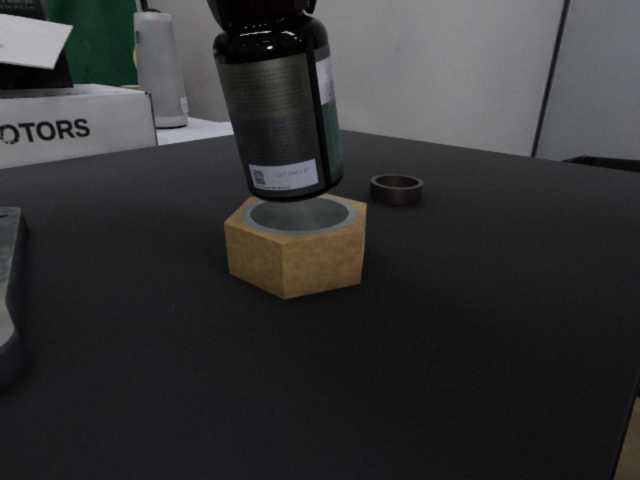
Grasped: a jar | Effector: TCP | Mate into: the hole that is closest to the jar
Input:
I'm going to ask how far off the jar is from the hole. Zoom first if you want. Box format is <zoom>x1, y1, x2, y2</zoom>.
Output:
<zoom>70, 0, 420, 350</zoom>
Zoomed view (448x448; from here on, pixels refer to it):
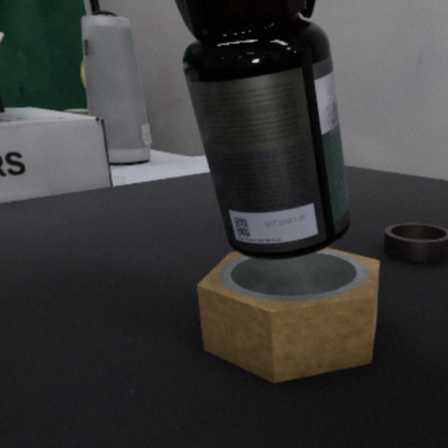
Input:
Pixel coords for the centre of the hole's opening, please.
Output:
[294, 271]
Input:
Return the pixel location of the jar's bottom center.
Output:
[290, 234]
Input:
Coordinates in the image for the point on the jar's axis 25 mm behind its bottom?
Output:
[281, 188]
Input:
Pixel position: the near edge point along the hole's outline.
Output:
[294, 295]
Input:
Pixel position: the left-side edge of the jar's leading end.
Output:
[233, 243]
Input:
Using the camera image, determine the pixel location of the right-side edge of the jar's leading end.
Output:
[347, 225]
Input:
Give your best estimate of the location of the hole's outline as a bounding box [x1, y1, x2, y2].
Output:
[230, 251, 356, 295]
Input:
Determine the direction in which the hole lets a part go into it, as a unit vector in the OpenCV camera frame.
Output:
[0.00, 0.91, 0.42]
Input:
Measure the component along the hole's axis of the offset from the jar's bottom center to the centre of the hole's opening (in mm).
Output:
22.2
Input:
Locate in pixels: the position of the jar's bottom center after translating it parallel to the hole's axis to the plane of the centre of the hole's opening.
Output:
[291, 274]
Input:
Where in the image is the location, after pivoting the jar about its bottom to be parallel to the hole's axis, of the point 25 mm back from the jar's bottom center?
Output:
[289, 185]
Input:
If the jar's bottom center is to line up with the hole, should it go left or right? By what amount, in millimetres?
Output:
1.4 mm right
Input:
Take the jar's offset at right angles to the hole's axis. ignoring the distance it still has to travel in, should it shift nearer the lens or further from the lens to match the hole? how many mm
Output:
further from the lens, 4.9 mm
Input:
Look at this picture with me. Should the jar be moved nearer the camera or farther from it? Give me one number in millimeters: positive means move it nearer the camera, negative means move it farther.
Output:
-4.9 mm
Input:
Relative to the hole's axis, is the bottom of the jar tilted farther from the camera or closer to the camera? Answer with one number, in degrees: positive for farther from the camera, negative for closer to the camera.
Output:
+8.1
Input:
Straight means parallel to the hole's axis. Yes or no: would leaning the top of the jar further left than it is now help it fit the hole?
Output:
no
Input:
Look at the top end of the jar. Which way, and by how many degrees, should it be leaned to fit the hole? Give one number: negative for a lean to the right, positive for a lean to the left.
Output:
-8.5°
